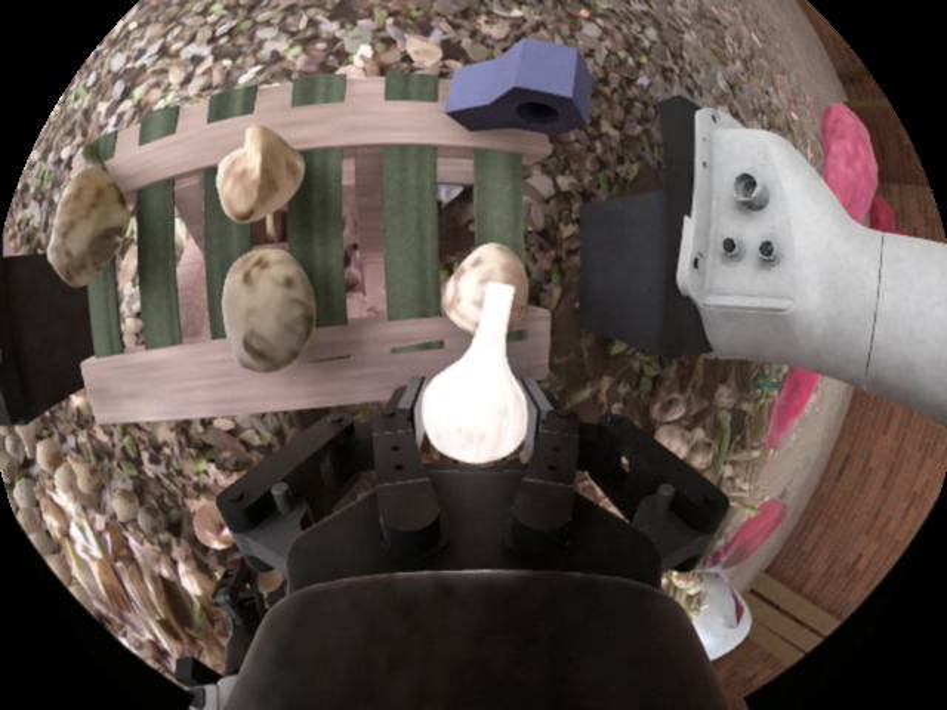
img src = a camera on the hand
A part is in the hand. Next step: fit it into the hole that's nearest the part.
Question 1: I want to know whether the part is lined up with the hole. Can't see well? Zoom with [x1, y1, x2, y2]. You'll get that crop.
[290, 0, 740, 450]
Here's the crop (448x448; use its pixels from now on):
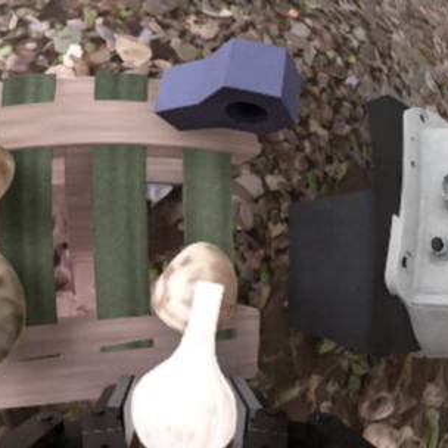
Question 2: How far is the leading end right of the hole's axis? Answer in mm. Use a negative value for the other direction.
-2.2
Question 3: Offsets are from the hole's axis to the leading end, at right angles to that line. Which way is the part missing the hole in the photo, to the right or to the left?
It's missing it to the left.
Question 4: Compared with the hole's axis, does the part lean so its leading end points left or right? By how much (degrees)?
0 degrees
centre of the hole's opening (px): (246, 113)
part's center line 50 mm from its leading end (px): (187, 397)
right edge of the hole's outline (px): (268, 117)
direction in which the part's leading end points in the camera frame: [0.19, -0.96, -0.22]
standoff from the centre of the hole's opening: 78.5 mm
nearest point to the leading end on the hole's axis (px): (216, 283)
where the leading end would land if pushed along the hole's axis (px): (241, 112)
